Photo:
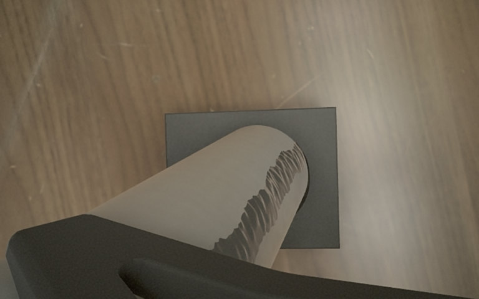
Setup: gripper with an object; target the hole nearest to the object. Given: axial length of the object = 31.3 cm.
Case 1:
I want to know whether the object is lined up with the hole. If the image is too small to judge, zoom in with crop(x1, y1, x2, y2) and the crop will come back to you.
crop(150, 70, 330, 250)
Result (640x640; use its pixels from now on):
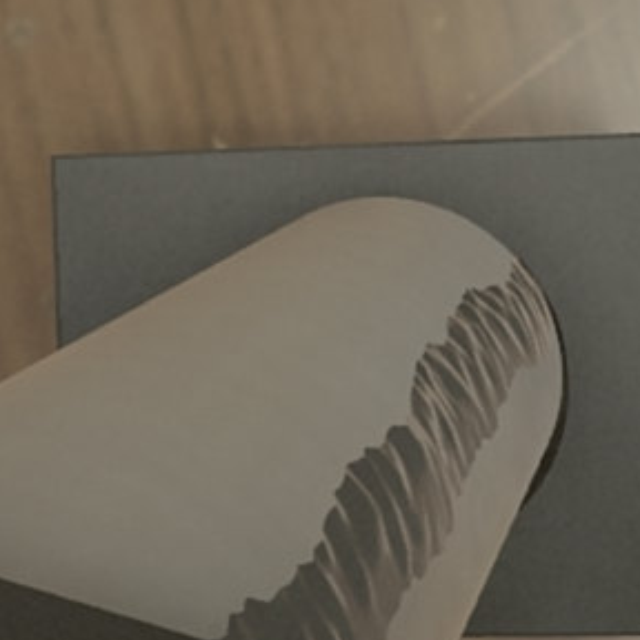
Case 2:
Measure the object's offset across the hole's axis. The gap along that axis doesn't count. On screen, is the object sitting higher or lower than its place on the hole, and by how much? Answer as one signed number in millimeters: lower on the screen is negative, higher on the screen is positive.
+3.1 mm
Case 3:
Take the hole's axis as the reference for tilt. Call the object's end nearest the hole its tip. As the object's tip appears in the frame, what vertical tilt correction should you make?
Tip tilted down
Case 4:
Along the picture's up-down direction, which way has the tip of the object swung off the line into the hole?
Upward
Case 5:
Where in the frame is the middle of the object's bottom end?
(384, 370)
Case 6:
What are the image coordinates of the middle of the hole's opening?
(389, 389)
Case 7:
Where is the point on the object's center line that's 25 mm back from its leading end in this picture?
(335, 423)
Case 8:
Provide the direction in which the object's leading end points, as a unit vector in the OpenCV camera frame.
[0.27, -0.19, 0.95]
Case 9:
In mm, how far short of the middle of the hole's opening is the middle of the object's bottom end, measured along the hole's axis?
Hard to tell when looking along the axis: about 0 to 12 mm. A side view would settle it.
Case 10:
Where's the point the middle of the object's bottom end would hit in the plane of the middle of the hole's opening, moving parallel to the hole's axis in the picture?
(388, 366)
